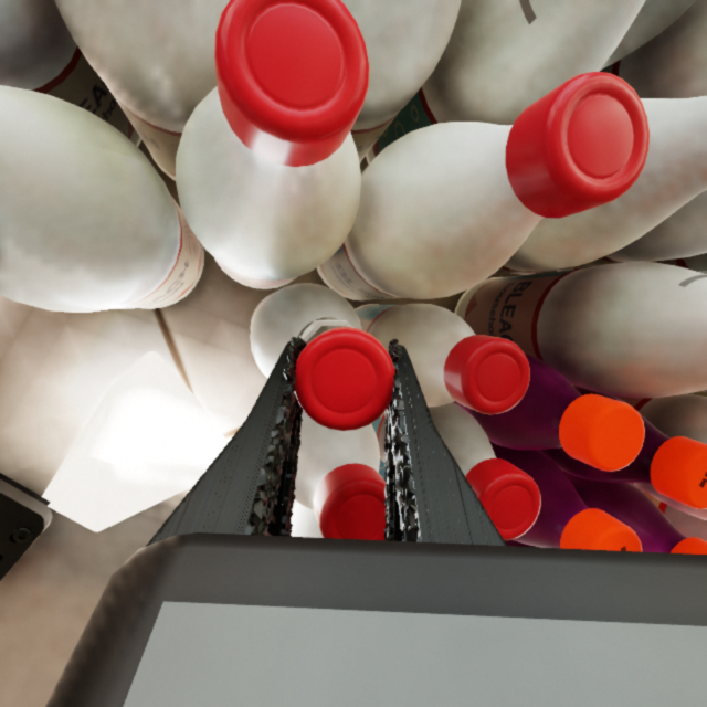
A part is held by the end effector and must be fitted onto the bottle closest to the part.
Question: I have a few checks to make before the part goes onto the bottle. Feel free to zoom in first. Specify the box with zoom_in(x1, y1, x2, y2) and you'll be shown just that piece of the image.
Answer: zoom_in(270, 260, 440, 430)
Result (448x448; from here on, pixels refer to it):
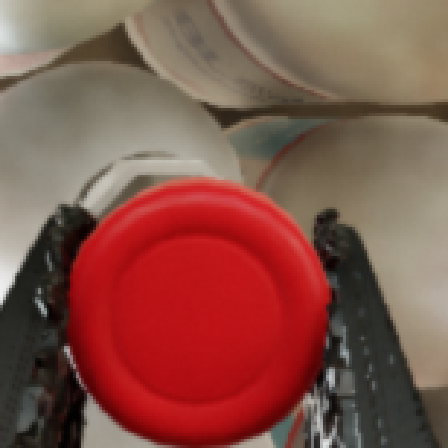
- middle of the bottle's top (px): (170, 251)
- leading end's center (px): (199, 302)
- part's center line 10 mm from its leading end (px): (197, 315)
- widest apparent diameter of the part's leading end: 250 px
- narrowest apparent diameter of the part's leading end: 246 px
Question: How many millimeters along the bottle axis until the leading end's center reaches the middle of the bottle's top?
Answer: Unclear from nearly end-on: roughly 9 to 23 mm. A side view would help.
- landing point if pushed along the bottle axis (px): (180, 288)
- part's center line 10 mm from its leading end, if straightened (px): (220, 317)
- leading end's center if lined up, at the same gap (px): (188, 262)
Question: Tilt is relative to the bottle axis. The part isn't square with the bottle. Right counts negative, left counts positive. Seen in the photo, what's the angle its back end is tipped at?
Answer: 14°
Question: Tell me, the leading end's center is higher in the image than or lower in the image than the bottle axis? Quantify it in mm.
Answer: lower, 4.7 mm
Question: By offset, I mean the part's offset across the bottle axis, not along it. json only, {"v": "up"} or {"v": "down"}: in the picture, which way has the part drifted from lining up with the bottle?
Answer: {"v": "down"}
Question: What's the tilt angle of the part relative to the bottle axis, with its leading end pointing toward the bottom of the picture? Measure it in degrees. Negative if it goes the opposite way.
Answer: 2
